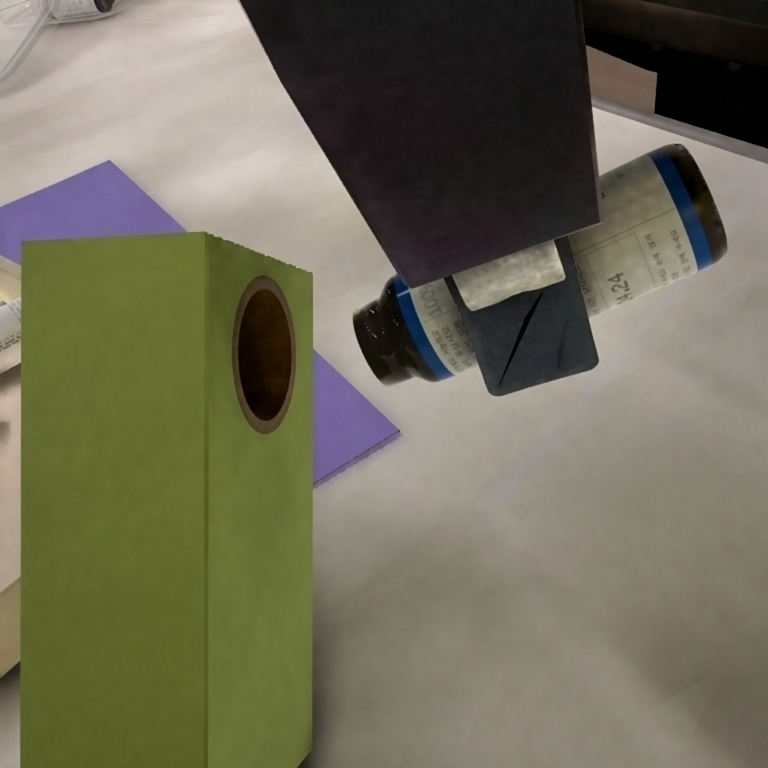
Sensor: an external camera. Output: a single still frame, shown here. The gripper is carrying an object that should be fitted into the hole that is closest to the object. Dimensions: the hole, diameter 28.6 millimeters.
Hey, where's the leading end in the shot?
(374, 347)

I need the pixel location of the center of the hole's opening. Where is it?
(267, 355)

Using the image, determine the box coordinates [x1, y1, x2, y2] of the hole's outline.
[238, 288, 291, 420]

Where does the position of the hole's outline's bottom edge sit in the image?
(268, 420)

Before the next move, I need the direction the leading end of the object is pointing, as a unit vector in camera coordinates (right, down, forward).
[-0.88, 0.38, 0.29]

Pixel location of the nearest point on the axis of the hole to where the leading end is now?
(372, 354)

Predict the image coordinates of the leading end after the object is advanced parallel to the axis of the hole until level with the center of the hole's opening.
(268, 349)

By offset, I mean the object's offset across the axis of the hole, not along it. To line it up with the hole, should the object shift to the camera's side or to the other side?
the camera's side

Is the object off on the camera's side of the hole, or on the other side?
the other side

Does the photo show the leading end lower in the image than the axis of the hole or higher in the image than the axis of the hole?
Higher

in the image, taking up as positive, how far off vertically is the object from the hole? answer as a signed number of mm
+1.3 mm

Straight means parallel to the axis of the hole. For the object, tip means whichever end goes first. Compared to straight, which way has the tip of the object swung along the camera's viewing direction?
Away from the camera

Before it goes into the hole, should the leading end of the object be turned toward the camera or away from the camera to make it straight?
toward

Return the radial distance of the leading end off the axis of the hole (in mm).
1.7 mm

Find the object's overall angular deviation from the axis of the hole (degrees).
22.8°
